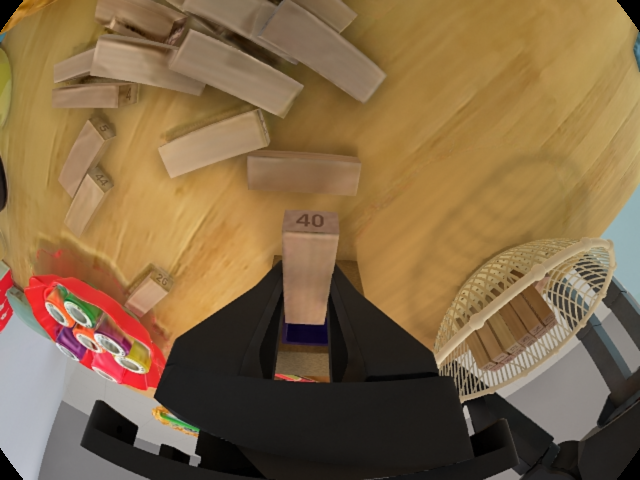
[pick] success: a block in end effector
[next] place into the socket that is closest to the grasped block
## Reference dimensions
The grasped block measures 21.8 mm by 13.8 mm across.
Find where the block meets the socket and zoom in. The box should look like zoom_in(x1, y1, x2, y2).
zoom_in(190, 140, 410, 360)
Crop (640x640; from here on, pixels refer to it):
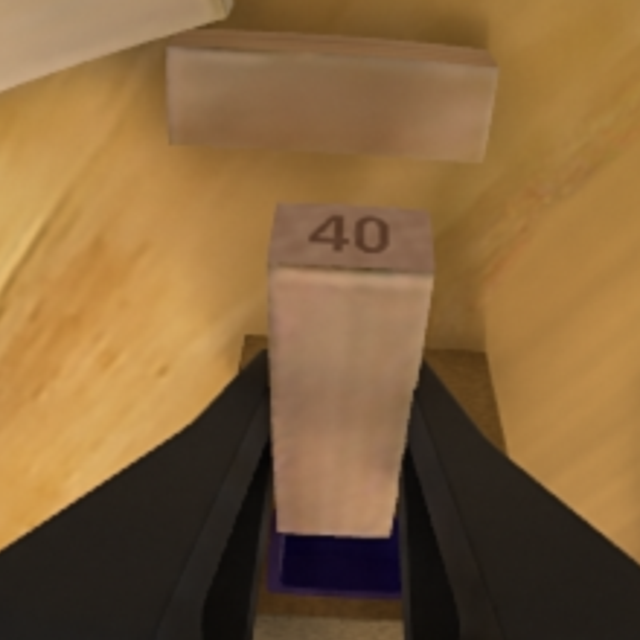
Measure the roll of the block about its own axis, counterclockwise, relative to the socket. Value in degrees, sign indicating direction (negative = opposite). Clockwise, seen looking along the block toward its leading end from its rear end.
0
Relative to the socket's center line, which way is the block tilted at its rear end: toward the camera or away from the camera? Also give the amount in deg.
toward, 8 degrees
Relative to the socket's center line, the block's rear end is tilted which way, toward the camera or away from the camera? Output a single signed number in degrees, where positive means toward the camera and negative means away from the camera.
8
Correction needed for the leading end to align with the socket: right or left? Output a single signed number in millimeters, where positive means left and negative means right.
-3.6
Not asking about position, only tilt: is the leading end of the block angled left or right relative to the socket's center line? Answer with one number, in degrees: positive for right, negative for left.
1
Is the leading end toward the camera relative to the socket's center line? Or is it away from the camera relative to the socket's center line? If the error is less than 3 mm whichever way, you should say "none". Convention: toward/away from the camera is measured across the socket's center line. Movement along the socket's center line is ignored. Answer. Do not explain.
away
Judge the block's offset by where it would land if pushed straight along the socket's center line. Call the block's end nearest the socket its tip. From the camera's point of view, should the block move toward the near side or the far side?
Toward the near side.
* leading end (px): (334, 506)
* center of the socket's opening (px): (347, 553)
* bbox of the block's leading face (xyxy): [276, 475, 389, 538]
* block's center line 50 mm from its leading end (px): (346, 322)
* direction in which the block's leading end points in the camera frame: [-0.08, 0.75, 0.66]
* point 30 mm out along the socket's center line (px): (361, 448)
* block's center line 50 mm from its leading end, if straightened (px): (358, 295)
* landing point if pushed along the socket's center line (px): (332, 527)
